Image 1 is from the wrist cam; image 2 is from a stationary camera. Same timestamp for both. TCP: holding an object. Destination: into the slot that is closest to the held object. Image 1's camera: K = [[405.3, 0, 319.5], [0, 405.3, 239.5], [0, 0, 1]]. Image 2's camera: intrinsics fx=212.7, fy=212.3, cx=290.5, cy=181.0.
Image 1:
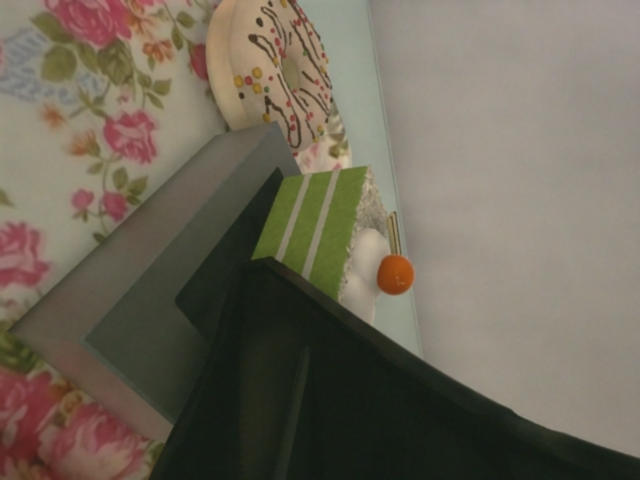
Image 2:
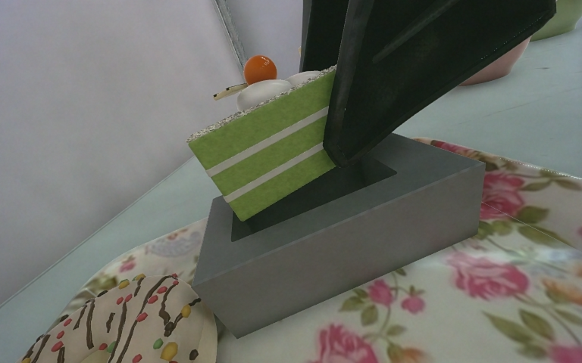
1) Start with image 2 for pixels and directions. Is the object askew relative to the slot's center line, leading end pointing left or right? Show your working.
Leading end at x=302, y=170
30 mm back along its center line: x=271, y=103
If it were straight, that would be at x=278, y=100
The difference has a component of 6.8 px left
At about 2.69 px/mm, that's 6.8 / 2.69 = 2.5 mm
Its back end leans asin(2.5 / 30) = 5° that way, so its leading end points right
=> right

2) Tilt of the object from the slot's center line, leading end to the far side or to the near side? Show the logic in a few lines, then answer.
If it were straight, the object would be seen about 64° from end-on
It's seen about 68° from end-on
Its back end leans 68 - 64 = 4° to the far side, so its leading end points to the near side
=> near side

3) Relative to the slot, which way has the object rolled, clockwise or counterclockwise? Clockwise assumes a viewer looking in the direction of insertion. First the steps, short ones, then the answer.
Across its leading end, its midline runs from x=237, y=207 to x=359, y=137
Matched to the slot, that would run from x=236, y=202 to x=366, y=138
So it's rolled about 10° counterclockwise
=> counterclockwise

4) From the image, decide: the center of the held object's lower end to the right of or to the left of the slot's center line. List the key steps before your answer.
Leading end at x=302, y=170, slot at x=305, y=188
Gap along the axis ≈ 6.0 mm
Pushed straight in, it lands at x=306, y=181
Its miss has a component of 2.9 px right
Scale that way ≈ 2.3 px/mm
Offset = 2.9 / 2.3 = 1.3 mm
=> right

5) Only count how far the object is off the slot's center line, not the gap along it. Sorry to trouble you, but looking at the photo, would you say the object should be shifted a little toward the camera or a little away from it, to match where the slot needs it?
toward

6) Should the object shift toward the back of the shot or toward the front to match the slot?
Toward the front
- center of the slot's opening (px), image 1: x=256, y=257
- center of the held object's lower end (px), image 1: x=274, y=271
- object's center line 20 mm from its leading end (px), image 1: x=329, y=271
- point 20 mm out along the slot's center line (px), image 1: x=306, y=256
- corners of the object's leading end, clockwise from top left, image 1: x=283, y=176, x=312, y=227, x=264, y=380, x=217, y=339
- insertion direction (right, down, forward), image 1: [-0.86, 0.05, 0.51]
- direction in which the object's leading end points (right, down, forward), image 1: [-0.91, 0.04, 0.41]
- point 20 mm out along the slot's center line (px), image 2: x=290, y=145
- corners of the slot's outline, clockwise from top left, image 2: x=233, y=199, x=358, y=149, x=399, y=172, x=230, y=243
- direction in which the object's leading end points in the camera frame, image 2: [0.40, 0.83, 0.40]
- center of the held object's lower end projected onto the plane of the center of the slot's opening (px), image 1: x=260, y=271

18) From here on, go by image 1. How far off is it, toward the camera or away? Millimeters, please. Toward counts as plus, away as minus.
-2.1 mm
